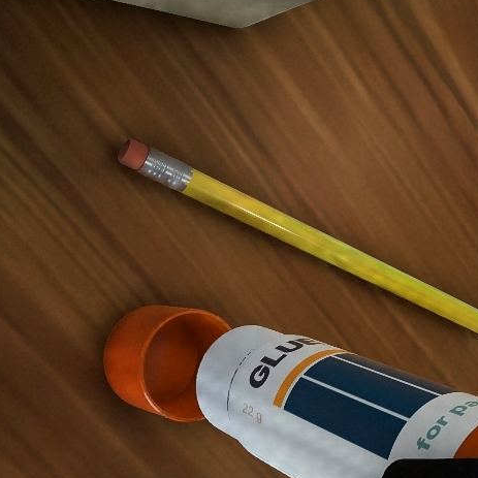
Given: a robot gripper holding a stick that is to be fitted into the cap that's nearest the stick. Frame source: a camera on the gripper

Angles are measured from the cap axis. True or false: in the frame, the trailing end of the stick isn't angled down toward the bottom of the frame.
False

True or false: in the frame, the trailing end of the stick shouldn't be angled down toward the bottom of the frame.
True

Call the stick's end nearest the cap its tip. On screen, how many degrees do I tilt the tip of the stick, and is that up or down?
6°, down

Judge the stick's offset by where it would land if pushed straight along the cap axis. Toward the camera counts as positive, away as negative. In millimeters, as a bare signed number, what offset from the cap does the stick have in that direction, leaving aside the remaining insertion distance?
-2.0

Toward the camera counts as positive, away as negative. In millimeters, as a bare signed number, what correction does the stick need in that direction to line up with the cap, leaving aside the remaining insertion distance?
2.0
